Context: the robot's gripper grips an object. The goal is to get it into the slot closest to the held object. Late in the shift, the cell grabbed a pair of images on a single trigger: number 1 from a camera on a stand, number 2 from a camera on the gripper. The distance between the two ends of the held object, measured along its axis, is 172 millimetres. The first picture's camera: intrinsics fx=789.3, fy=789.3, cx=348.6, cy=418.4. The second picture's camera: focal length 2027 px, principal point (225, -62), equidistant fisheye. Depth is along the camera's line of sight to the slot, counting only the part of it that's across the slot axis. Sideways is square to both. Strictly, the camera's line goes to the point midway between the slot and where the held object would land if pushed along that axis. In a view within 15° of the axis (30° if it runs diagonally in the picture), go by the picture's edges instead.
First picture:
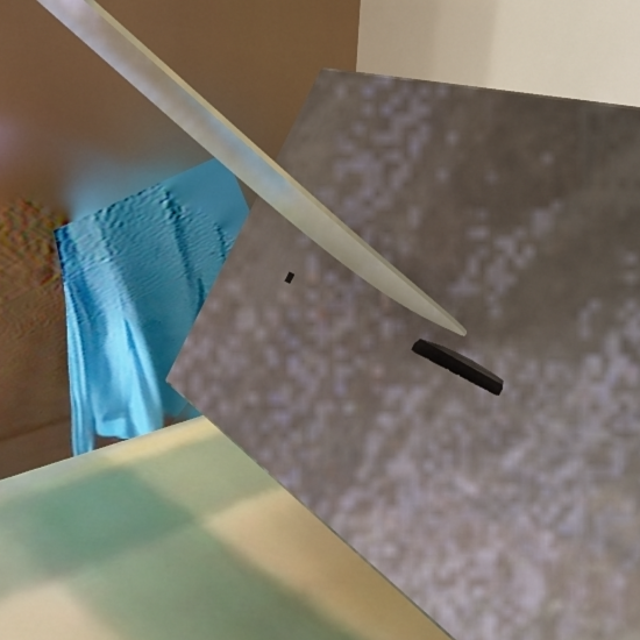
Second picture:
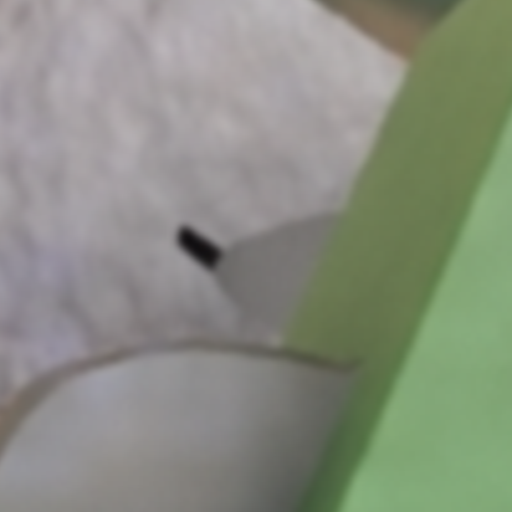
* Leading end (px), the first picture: (446, 326)
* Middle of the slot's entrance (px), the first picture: (456, 363)
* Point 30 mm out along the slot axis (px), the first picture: (277, 263)
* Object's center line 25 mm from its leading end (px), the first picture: (315, 227)
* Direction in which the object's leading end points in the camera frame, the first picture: [0.61, 0.31, 0.73]
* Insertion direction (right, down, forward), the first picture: [0.68, 0.28, 0.68]
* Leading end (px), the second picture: (261, 320)
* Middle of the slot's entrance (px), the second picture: (252, 285)
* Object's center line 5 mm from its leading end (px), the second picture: (277, 313)
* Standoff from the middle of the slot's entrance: 3 mm
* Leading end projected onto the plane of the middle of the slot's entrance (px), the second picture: (249, 325)
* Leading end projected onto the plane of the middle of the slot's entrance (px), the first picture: (461, 335)
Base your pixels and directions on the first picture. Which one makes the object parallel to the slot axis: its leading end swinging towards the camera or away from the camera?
Towards
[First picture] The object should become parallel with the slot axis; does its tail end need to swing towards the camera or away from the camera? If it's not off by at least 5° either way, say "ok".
ok
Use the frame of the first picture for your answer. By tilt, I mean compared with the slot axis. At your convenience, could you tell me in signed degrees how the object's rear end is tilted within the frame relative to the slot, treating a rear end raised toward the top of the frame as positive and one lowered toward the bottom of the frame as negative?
+4°
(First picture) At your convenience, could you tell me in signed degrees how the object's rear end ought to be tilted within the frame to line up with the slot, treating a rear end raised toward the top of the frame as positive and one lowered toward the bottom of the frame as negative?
-4°
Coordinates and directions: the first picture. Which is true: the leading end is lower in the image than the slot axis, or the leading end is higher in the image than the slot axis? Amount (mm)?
3 mm higher
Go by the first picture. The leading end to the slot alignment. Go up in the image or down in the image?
Down
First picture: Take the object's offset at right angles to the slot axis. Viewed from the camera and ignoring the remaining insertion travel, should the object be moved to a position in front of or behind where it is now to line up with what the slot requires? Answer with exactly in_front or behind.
in_front
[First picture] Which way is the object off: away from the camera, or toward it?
away
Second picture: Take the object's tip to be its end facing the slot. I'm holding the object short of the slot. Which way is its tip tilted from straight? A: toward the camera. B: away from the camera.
B
